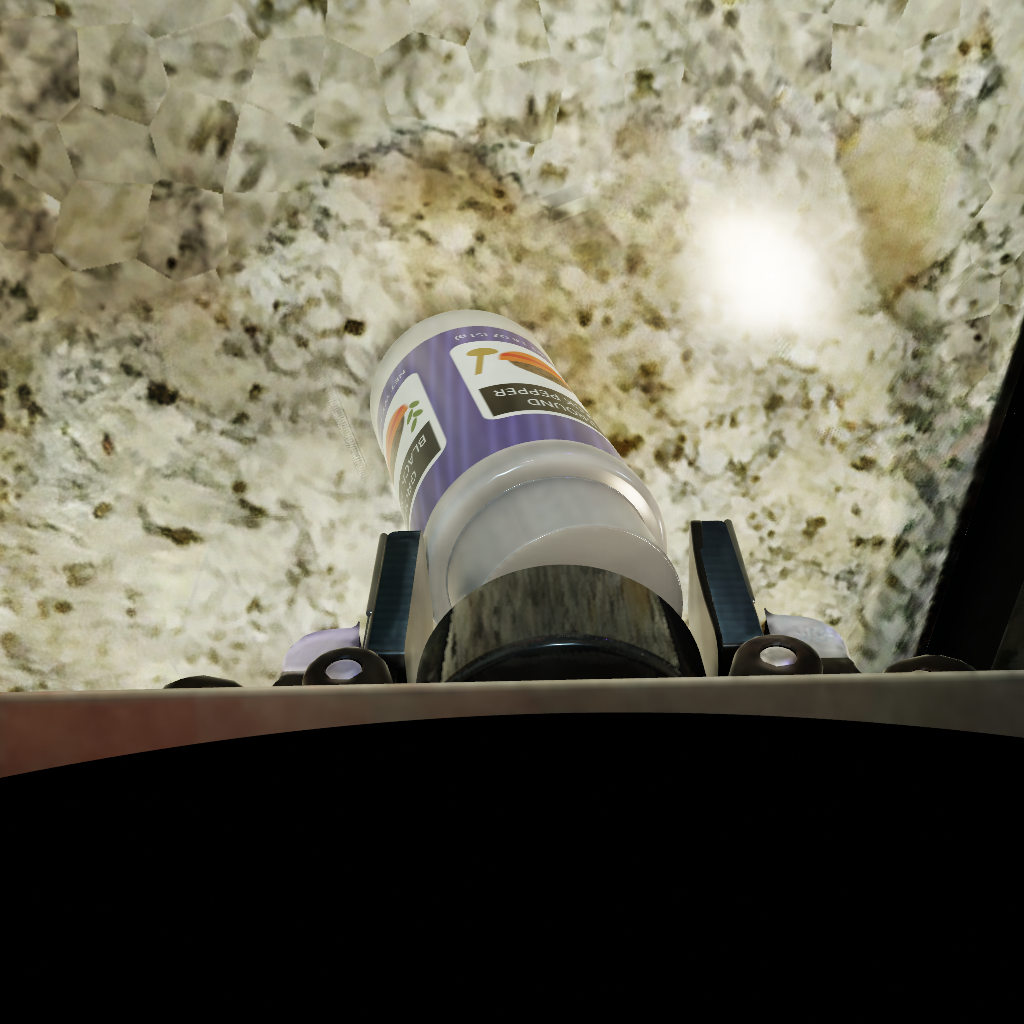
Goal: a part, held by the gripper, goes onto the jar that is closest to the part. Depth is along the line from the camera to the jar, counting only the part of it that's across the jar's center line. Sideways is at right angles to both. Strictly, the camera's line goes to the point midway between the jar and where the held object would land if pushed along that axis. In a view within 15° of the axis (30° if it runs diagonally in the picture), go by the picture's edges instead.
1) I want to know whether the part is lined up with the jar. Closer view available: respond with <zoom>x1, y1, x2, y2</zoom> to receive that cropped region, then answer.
<zoom>330, 490, 840, 1000</zoom>
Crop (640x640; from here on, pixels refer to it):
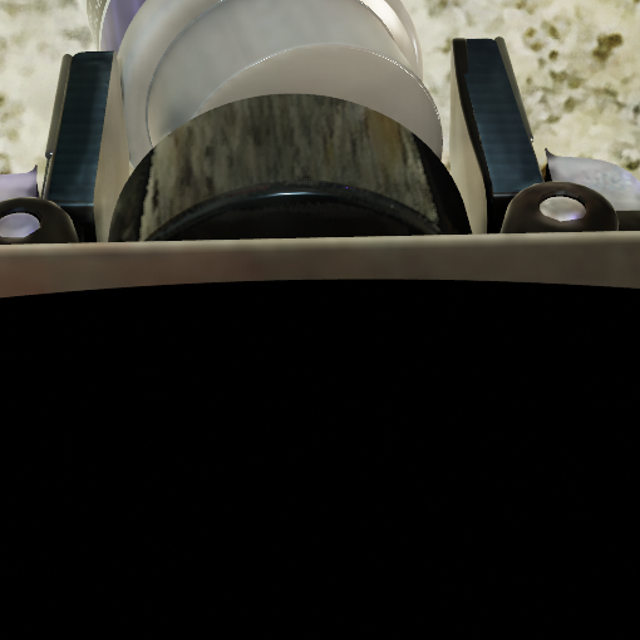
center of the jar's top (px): (310, 169)
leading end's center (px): (289, 253)
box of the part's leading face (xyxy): [108, 92, 470, 399]
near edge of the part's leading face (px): (222, 104)
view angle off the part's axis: 33 deg
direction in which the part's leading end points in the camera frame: [0.00, -0.41, 0.91]
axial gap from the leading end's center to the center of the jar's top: 19 mm
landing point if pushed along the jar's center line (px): (251, 169)

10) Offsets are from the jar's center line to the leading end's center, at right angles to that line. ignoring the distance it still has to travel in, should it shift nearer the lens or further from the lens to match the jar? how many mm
further from the lens, 4 mm

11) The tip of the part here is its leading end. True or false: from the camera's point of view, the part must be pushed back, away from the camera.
True

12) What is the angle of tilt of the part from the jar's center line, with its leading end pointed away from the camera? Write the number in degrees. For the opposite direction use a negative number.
8

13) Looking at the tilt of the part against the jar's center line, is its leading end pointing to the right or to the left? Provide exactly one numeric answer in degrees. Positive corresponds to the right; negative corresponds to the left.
11

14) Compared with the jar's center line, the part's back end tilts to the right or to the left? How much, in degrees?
11 deg left
